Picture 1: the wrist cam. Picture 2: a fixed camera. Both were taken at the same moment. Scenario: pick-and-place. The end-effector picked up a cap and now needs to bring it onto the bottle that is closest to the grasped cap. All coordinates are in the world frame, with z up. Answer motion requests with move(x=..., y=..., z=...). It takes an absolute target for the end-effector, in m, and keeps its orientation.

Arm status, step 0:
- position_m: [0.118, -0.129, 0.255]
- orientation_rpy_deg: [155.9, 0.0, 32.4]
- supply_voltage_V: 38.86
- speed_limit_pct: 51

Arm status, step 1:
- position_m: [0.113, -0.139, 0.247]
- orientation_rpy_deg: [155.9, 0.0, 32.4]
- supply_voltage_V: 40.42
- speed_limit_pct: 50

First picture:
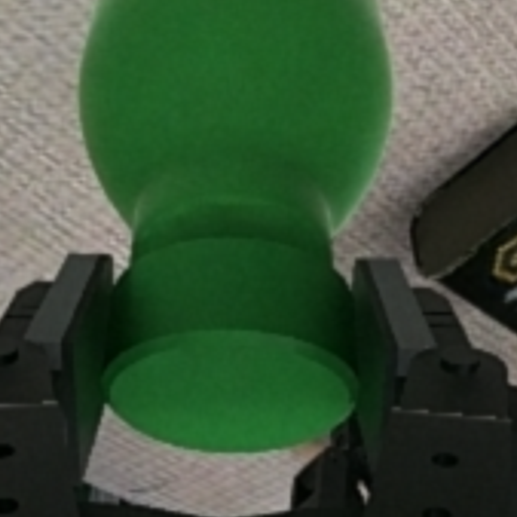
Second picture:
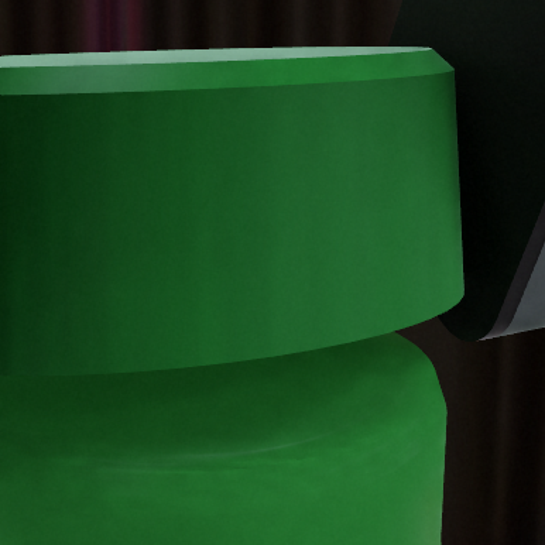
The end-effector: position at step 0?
[0.118, -0.129, 0.255]

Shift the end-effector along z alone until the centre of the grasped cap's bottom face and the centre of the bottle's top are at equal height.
move(x=0.113, y=-0.139, z=0.243)

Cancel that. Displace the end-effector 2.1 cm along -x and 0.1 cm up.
move(x=0.092, y=-0.139, z=0.248)
